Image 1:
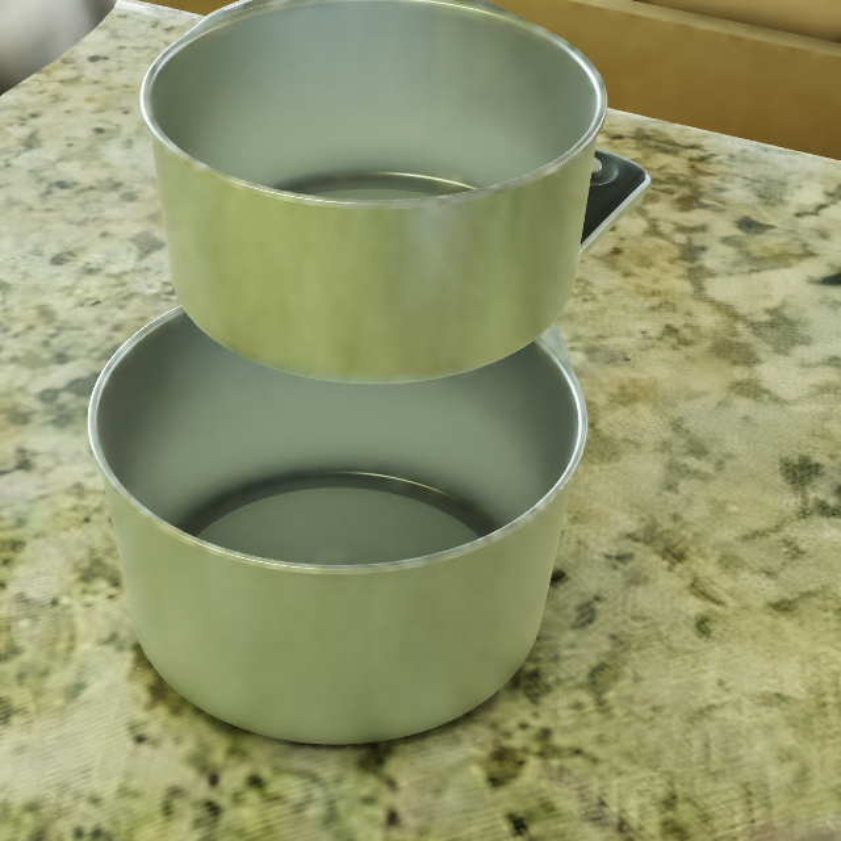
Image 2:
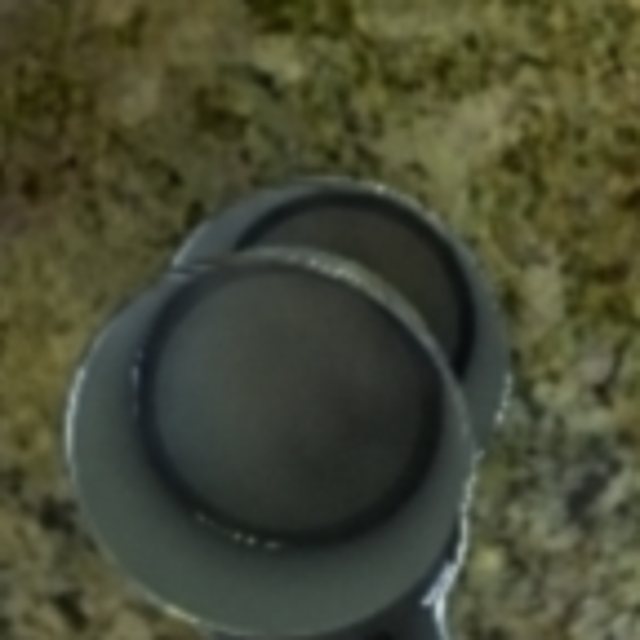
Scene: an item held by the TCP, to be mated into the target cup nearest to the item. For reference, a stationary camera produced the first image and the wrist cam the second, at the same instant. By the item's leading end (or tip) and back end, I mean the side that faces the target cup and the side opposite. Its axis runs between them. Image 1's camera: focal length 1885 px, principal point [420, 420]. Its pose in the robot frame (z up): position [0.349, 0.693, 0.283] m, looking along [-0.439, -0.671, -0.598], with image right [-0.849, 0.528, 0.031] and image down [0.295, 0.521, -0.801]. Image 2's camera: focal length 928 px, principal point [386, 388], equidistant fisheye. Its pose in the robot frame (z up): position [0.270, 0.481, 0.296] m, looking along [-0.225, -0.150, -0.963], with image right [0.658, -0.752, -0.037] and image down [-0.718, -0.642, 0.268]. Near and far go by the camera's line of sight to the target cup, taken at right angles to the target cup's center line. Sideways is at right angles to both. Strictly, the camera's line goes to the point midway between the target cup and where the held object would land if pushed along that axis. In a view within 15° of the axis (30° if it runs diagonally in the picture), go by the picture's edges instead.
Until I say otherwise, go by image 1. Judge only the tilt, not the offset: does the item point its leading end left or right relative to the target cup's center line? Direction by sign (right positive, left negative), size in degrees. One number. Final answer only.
1
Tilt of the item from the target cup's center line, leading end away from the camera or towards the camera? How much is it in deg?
Towards, 1°
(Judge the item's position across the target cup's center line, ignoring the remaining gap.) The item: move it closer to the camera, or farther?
Closer
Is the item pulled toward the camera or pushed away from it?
pushed
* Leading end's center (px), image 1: [373, 275]
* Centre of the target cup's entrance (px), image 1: [339, 405]
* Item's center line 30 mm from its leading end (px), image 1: [374, 112]
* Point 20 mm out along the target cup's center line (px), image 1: [339, 309]
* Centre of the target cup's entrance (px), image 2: [323, 363]
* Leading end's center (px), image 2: [286, 405]
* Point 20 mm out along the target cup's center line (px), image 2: [314, 386]
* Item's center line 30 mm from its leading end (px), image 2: [264, 454]
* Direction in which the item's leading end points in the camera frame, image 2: [0.02, -0.27, 0.96]
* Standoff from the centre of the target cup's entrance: 26.6 mm
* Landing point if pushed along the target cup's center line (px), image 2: [302, 373]
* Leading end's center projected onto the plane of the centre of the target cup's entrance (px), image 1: [371, 403]
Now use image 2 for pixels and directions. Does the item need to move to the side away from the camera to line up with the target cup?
No
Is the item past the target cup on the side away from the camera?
Yes
